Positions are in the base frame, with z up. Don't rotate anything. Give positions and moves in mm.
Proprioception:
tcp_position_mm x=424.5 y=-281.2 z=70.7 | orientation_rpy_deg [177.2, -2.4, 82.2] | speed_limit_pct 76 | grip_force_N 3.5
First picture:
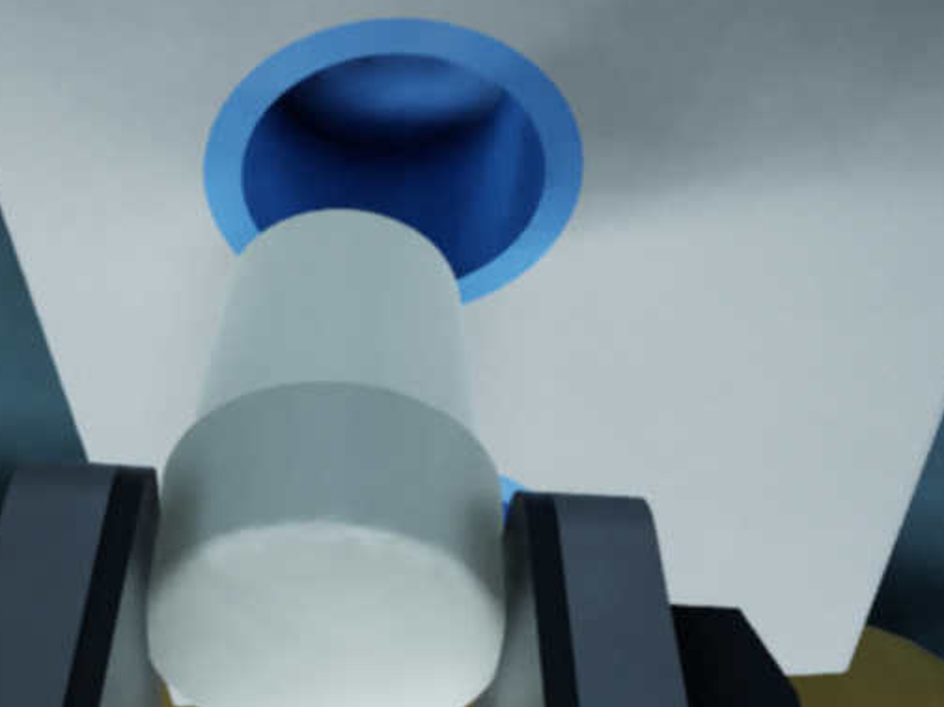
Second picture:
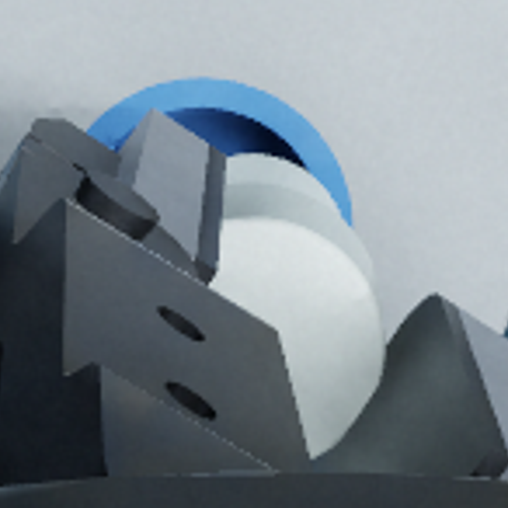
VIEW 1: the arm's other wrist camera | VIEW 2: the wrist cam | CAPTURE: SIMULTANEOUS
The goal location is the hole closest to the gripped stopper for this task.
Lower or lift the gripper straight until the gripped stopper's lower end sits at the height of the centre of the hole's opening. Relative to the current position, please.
x=0.0 y=0.0 z=-9.3
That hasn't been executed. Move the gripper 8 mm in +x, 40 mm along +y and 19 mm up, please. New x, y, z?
x=432.5 y=-241.2 z=89.7
